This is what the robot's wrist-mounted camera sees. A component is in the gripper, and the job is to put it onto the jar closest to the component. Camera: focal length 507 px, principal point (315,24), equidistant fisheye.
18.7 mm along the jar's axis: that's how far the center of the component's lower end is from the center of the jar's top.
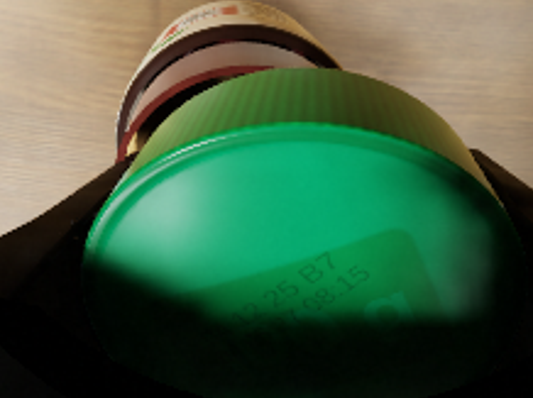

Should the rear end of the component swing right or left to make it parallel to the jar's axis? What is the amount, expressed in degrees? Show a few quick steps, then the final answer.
Leading end at (305,242)
20 mm back along its center line: (303,315)
If it were straight, that would be at (328,313)
The difference has a component of 24.7 px left
At about 6.64 px/mm, that's 24.7 / 6.64 = 3.7 mm
Its rear end leans asin(3.7 / 20) = 11° that way, so its leading end points right
=> right, 11°

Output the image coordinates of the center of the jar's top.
(249,197)

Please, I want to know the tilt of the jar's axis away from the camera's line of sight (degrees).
30°

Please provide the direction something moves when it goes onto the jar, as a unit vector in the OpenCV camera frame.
[-0.19, -0.17, 0.97]

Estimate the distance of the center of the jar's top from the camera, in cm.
11.1 cm

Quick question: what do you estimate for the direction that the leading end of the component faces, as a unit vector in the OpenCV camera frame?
[0.00, -0.18, 0.98]

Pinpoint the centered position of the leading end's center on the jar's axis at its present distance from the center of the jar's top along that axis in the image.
(257,246)

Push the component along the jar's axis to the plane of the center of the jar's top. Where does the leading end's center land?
(290,194)

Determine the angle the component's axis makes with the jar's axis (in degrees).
11°
